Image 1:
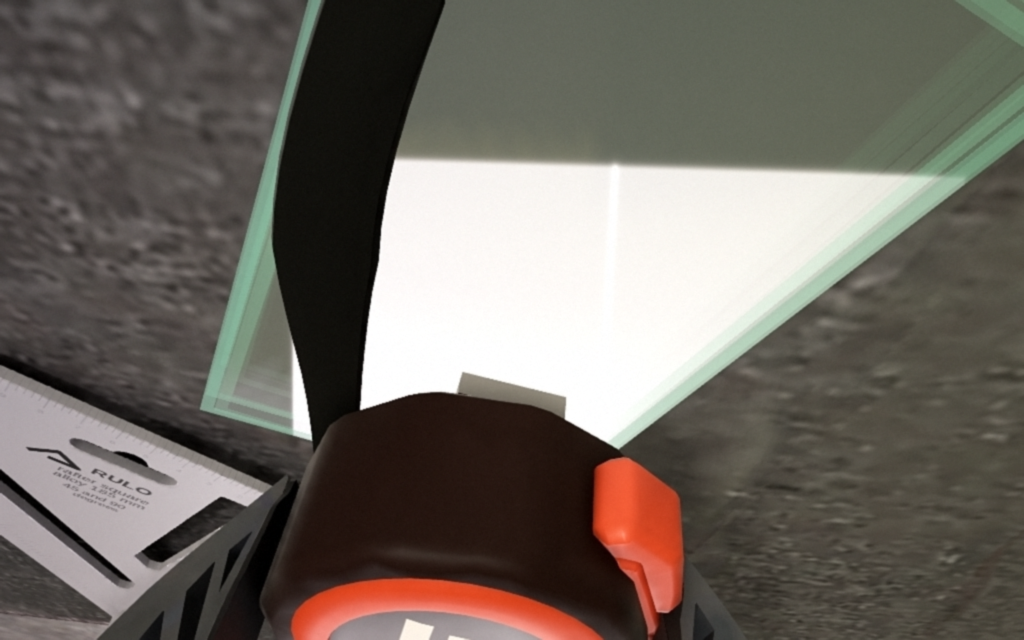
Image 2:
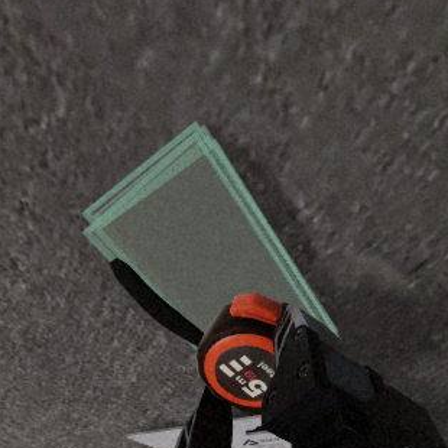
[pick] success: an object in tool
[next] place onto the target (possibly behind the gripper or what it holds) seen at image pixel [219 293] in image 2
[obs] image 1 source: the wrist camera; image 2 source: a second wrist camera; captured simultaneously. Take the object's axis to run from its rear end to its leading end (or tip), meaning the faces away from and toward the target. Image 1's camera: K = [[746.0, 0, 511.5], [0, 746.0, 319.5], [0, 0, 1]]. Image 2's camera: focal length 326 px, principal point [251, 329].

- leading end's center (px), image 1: [422, 349]
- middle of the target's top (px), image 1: [513, 284]
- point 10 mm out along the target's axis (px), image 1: [507, 330]
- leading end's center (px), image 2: [210, 321]
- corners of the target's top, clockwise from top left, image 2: [77, 229], [197, 131], [335, 344], [233, 389]
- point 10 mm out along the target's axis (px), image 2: [217, 301]
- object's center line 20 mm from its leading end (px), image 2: [201, 339]
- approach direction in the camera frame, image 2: [0.03, -0.60, 0.80]
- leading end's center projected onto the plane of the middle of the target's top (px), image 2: [213, 309]
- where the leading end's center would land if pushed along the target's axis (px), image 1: [435, 287]
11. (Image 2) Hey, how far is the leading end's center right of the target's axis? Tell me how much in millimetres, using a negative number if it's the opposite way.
-1.8
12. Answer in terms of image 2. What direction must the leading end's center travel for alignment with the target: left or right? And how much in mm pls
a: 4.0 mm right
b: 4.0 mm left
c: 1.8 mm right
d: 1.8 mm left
c
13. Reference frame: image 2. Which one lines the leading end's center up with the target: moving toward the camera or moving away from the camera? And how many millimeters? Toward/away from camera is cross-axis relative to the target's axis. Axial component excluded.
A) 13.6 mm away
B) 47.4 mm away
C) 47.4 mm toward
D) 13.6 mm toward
D
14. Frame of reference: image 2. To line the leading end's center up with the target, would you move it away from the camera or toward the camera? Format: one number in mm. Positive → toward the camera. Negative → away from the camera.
+13.6
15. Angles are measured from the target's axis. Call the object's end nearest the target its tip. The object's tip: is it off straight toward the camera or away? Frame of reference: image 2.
Away, by 2°.
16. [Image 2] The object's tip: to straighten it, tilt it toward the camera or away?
Toward, by 2°.
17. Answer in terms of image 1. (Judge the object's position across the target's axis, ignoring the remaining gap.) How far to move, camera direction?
4.2 mm toward the camera.
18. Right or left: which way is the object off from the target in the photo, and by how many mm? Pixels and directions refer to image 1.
Left, 13.0 mm
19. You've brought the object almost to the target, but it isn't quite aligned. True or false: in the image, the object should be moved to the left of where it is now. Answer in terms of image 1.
False
